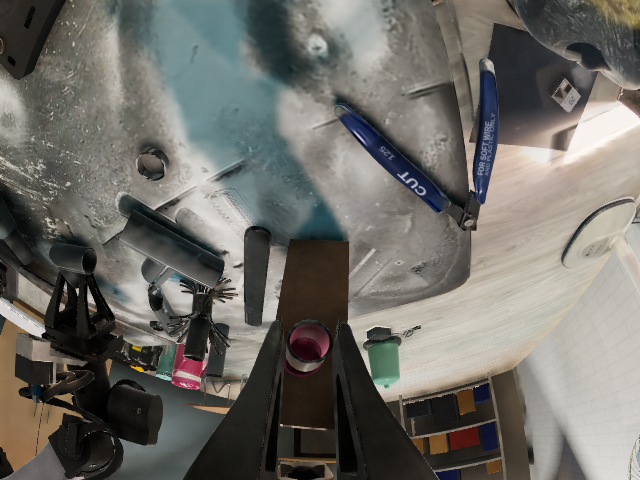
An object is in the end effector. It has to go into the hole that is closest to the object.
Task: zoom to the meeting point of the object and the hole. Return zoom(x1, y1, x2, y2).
zoom(260, 320, 360, 420)
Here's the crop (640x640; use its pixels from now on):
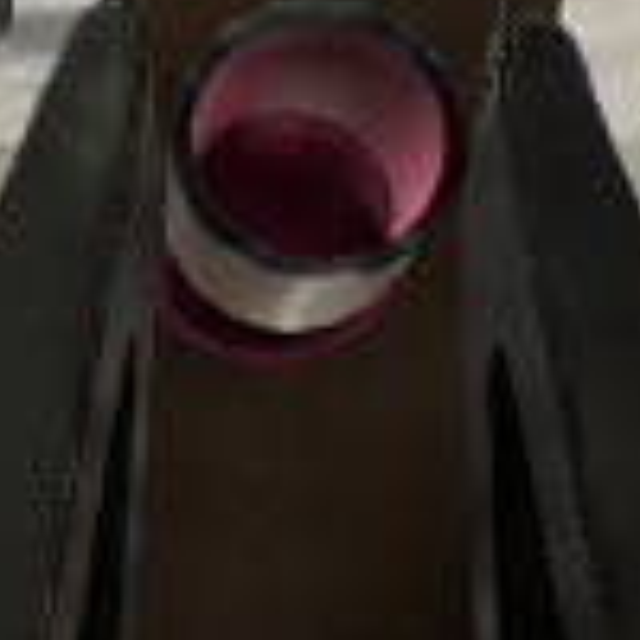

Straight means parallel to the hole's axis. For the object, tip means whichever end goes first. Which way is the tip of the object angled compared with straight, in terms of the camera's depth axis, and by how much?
Away from the camera, 8°

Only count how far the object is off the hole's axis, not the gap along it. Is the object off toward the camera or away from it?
toward

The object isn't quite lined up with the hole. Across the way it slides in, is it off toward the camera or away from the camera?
toward

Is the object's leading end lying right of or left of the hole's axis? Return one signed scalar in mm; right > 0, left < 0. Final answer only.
2.0

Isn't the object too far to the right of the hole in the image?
Yes

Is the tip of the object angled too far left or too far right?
Too far left

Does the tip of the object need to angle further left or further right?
Further right

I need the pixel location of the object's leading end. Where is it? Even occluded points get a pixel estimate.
(287, 211)

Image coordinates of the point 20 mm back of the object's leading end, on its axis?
(313, 151)

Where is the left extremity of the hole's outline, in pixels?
(149, 260)

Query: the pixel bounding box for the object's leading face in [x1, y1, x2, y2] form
[163, 95, 410, 331]

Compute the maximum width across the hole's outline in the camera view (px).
245 px

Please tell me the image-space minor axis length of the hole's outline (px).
226 px

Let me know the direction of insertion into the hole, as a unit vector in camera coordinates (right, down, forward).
[0.02, 0.65, 0.76]

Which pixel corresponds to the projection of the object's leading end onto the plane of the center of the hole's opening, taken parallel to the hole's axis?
(307, 295)
